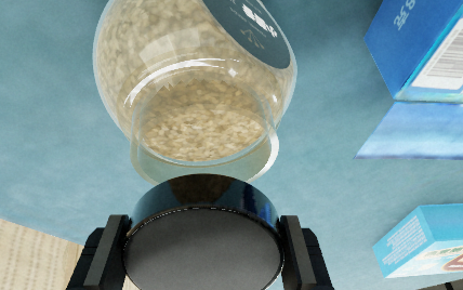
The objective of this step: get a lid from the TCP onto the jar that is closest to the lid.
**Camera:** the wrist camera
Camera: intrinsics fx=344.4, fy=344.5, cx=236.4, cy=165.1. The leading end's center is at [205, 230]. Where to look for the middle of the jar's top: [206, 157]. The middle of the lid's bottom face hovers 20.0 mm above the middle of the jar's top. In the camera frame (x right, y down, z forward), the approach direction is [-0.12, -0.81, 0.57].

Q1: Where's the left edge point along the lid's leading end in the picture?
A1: [131, 233]
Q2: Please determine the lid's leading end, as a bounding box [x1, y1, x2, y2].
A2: [130, 172, 279, 275]
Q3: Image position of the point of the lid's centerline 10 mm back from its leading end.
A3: [205, 248]
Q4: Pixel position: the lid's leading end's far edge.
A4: [208, 275]
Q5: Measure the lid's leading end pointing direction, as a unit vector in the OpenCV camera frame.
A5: [-0.04, -0.60, 0.80]
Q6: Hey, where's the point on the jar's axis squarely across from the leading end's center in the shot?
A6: [209, 198]
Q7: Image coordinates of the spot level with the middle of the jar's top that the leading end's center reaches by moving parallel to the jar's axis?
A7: [203, 192]
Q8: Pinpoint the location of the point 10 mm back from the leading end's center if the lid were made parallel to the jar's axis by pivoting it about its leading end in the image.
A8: [207, 251]
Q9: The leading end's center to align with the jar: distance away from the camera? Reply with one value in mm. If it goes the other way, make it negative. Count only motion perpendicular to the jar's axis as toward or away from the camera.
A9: -28.1
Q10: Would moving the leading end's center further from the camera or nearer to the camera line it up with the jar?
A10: Nearer
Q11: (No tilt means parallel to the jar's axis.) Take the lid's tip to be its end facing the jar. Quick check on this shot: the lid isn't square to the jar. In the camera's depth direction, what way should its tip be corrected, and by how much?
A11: Toward the camera, 18°
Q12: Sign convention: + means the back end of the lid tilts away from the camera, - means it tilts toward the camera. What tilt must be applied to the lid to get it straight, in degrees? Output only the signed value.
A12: +18
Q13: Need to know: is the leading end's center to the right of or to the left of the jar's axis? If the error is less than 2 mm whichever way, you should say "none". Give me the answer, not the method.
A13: Left
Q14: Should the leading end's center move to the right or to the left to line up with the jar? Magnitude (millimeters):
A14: 2.7 mm right
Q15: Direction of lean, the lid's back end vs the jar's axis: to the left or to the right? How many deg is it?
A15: 5° left
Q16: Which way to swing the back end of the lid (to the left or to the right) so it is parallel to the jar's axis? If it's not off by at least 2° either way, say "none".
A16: Right
